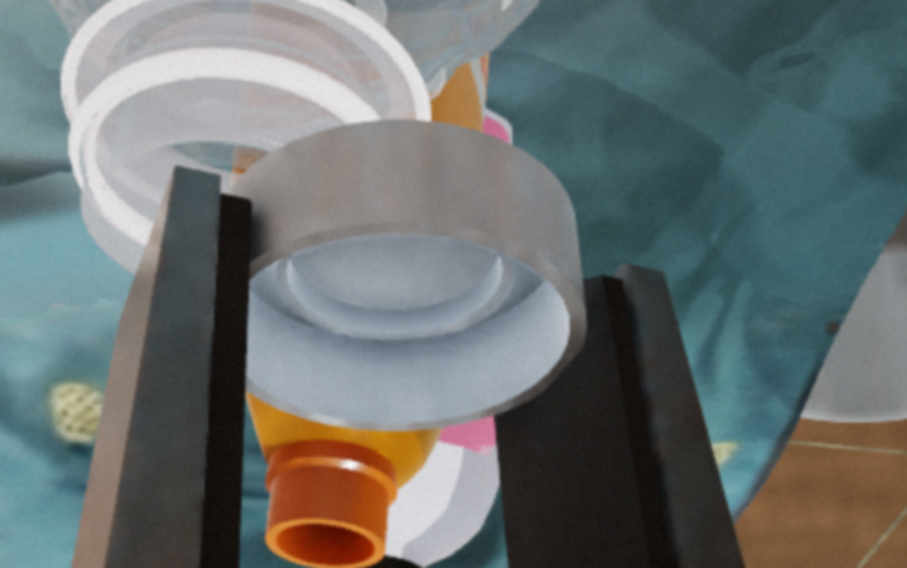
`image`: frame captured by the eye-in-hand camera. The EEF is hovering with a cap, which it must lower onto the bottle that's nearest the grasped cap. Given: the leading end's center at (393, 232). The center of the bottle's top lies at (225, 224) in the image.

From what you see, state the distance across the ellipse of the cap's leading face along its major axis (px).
359 px
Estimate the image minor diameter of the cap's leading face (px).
218 px
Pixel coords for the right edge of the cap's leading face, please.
(570, 243)
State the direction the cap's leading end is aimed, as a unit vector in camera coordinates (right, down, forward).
[0.05, -0.82, 0.57]
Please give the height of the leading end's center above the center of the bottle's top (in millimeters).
4 mm
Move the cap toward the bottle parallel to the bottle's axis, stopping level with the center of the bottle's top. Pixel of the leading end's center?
(395, 203)
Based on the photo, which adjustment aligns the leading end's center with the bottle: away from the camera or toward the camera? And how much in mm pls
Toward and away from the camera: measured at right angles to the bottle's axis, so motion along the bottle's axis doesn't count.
Away, 7 mm
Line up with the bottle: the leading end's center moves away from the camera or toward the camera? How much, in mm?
Away, 7 mm
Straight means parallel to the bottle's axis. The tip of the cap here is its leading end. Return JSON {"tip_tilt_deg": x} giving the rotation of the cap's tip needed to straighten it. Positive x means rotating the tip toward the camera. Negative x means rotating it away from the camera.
{"tip_tilt_deg": 2}
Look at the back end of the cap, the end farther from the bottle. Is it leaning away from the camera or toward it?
Toward it
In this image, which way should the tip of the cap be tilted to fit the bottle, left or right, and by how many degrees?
Right, 4 degrees
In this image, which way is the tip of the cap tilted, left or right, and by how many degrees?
Left, 4 degrees
